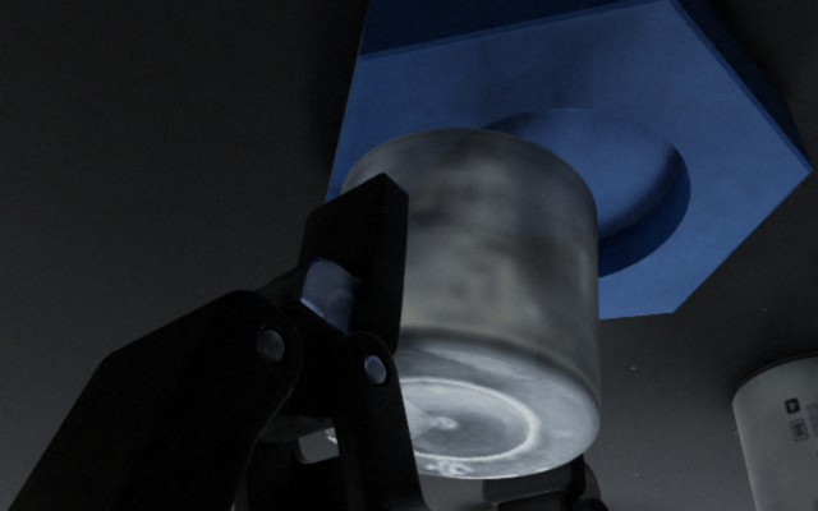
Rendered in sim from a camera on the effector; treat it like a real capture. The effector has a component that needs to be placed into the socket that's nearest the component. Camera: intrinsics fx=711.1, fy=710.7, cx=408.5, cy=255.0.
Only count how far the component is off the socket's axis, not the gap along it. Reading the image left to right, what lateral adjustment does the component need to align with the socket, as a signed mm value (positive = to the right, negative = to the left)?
+20.4 mm
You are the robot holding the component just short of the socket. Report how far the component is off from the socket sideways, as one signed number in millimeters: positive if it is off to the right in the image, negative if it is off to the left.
-20.4 mm
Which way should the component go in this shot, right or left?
It should go right.
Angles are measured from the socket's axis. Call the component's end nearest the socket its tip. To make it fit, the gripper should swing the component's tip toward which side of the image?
Left
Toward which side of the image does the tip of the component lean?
Right
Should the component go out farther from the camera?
Yes
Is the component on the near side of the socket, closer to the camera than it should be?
Yes
